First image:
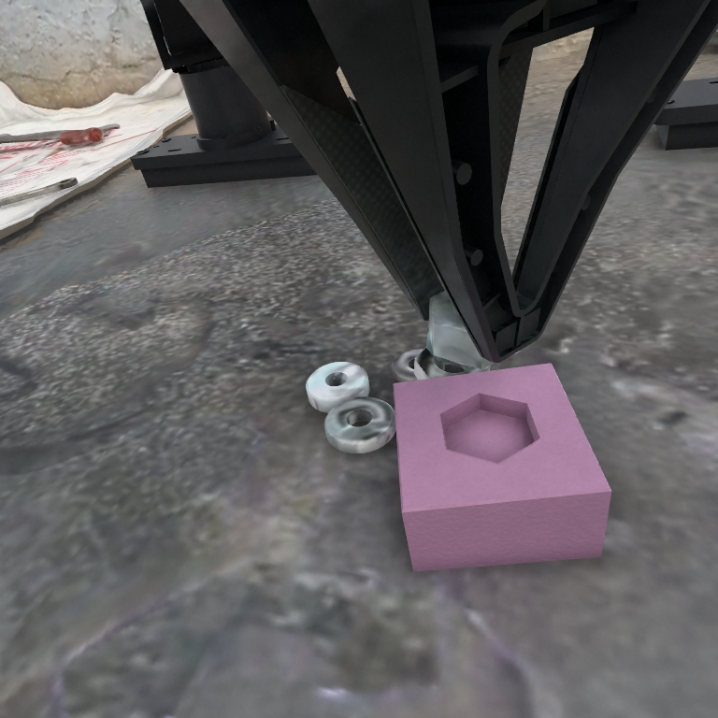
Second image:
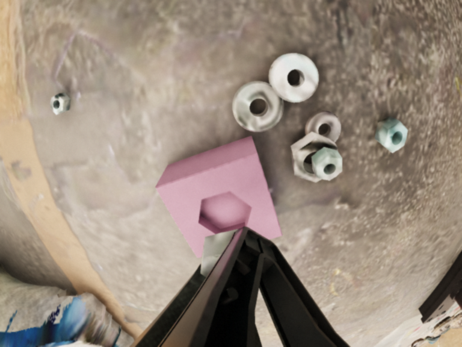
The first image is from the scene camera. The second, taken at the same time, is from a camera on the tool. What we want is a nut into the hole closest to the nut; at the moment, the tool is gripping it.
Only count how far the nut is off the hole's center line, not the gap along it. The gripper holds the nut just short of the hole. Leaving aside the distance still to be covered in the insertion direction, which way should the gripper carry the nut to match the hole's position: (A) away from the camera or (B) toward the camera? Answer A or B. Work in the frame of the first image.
B
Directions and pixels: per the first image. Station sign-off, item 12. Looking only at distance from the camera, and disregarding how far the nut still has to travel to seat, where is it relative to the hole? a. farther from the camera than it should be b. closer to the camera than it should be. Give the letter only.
a
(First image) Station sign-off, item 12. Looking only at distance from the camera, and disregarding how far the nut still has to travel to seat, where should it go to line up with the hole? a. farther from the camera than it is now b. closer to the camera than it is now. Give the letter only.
b
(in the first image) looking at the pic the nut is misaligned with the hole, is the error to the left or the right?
to the left
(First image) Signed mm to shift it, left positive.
-2 mm
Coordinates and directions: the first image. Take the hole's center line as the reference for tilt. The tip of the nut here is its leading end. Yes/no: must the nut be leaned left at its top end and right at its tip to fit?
yes
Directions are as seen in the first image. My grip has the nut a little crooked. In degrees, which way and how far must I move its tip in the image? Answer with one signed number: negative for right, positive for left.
-7°
